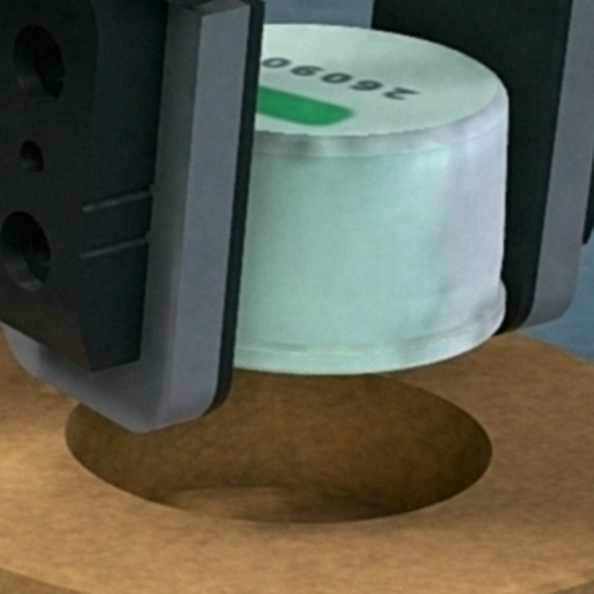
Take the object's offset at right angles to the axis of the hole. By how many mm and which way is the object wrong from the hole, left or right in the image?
1.6 mm right
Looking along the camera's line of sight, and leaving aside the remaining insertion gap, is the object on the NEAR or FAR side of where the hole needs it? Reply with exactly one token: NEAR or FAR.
NEAR
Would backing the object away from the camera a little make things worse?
No
